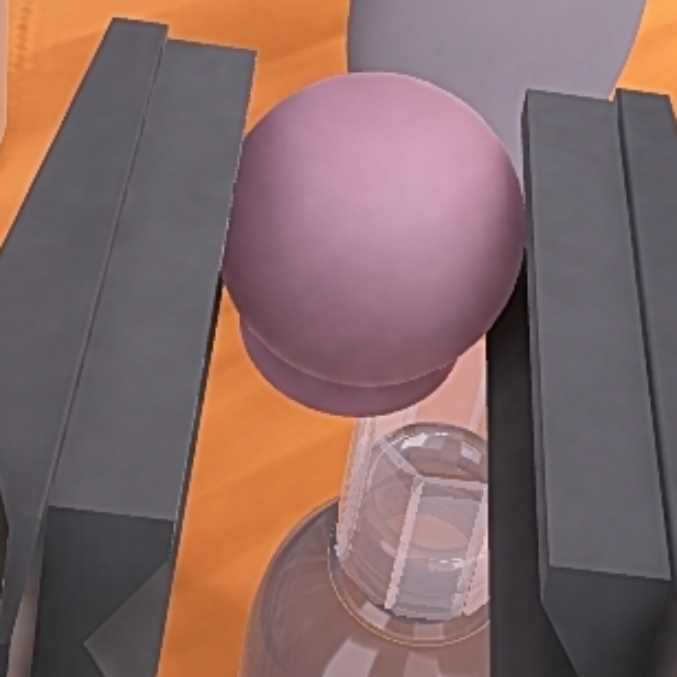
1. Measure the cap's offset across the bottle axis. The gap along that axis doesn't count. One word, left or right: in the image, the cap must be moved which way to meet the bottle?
right

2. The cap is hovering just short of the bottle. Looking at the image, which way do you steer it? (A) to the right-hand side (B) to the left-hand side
A

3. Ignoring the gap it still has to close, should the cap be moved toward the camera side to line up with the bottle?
No
